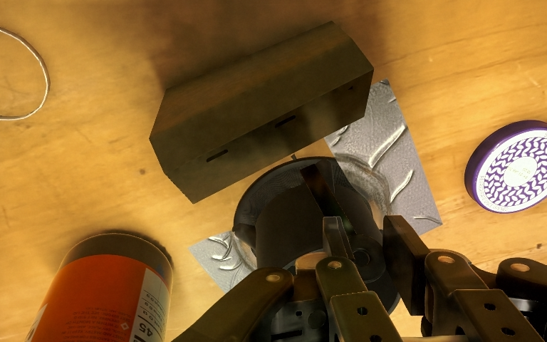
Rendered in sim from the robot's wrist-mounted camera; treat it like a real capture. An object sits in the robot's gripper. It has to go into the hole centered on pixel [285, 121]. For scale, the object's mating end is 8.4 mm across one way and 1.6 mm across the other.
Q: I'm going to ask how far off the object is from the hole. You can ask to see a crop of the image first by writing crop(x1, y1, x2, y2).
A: crop(250, 80, 380, 210)
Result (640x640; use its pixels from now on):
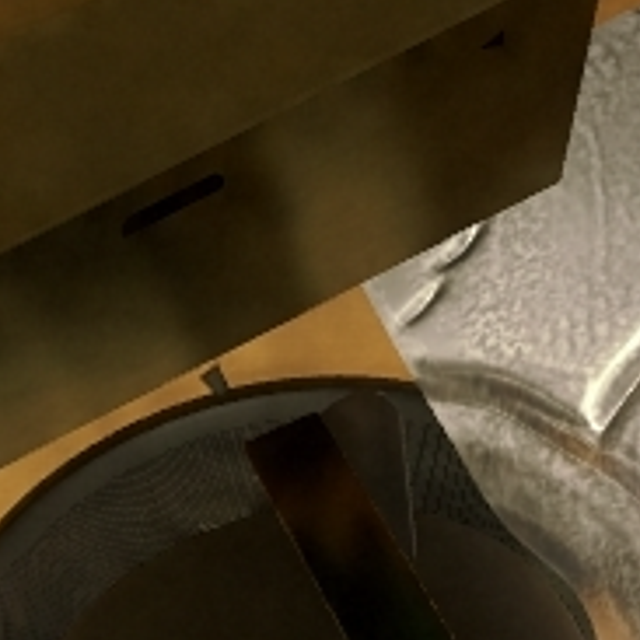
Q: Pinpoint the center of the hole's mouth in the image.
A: (172, 204)
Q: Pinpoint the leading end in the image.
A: (279, 426)
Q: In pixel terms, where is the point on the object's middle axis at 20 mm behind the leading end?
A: (384, 602)
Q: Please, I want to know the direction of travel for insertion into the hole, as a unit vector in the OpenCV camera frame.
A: [-0.45, -0.81, 0.37]
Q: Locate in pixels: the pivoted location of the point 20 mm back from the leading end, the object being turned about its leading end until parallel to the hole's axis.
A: (387, 606)
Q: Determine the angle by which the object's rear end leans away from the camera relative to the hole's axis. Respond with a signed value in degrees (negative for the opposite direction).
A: -4
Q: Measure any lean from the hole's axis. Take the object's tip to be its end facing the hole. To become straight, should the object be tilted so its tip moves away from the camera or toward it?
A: It should be tilted so its tip moves toward the camera.
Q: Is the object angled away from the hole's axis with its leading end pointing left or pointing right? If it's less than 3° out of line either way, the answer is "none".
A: none
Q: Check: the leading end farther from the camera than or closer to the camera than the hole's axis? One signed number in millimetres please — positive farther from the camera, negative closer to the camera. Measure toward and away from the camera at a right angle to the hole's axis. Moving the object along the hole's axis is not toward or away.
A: +18.4
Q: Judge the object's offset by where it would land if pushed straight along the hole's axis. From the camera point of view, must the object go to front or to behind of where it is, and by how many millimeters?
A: To front, 18.4 mm
